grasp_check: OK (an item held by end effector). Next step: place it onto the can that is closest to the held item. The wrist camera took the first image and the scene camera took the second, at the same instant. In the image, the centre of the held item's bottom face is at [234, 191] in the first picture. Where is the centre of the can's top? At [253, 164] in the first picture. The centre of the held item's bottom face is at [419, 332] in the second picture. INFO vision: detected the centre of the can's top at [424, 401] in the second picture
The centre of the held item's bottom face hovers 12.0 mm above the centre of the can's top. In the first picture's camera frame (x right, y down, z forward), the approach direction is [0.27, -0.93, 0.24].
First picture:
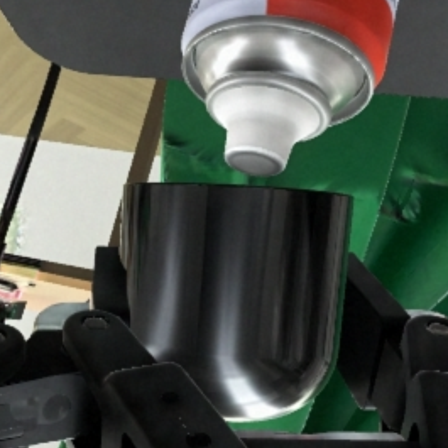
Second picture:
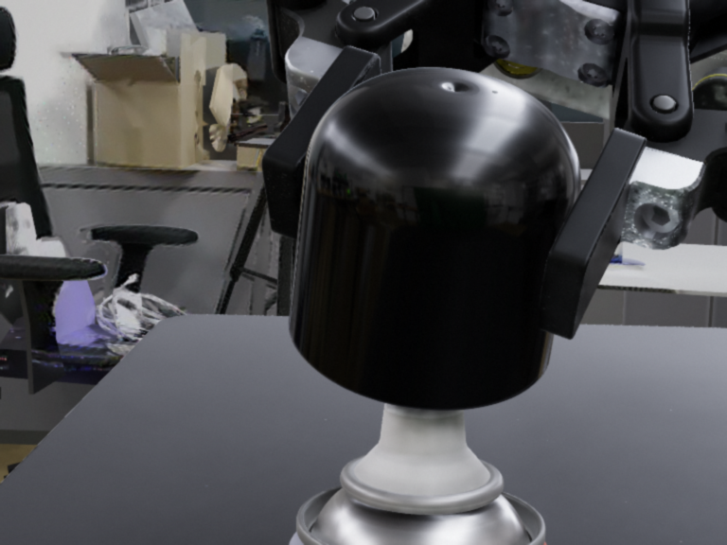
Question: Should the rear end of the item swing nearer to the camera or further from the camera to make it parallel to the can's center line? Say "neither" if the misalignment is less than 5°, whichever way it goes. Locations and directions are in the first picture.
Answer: Nearer
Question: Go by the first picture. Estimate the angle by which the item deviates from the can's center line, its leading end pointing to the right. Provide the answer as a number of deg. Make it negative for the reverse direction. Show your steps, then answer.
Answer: Leading end at [234, 191]
50 mm back along its center line: [219, 397]
If it were straight, that would be at [184, 397]
The difference has a component of 35.4 px to the right
At about 4.42 px/mm, that's 35.4 / 4.42 = 8.0 mm
Its rear end leans asin(8.0 / 50) = 9° that way, so its leading end points to the left
=> -9
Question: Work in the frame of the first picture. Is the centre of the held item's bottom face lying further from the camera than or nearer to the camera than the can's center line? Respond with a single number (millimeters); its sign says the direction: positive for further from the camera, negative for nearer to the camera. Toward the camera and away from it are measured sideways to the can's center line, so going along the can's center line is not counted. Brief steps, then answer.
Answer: The first picture: leading end at [234, 191], can at [253, 164]
The second picture: leading end at [419, 332], can at [424, 401]
Let g be the gap along the axis, d the offset away from the first picture's camera, and s the offset to the right in the first picture
s ≈ -3.0 mm
In the first picture it looks 7.0 mm out along the axis: 0.91 g + 0.42 d = 7.0
In the second picture it looks 14.1 mm out along the axis: 0.97 g - 0.26 d - 0.05 s = 14.1
Solving: g = 11.9 mm, d = -9.2 mm
=> -9.2
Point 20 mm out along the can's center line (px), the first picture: [236, 237]
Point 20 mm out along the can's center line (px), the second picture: [427, 302]
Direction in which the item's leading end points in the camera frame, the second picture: [-0.10, 0.86, 0.50]
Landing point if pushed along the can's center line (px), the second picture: [417, 389]
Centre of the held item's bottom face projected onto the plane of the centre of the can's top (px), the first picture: [245, 146]
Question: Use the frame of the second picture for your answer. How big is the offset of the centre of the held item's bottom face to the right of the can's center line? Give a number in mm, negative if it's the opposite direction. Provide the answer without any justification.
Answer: -1.3
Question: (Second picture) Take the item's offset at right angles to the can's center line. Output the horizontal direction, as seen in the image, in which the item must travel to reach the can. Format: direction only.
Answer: right
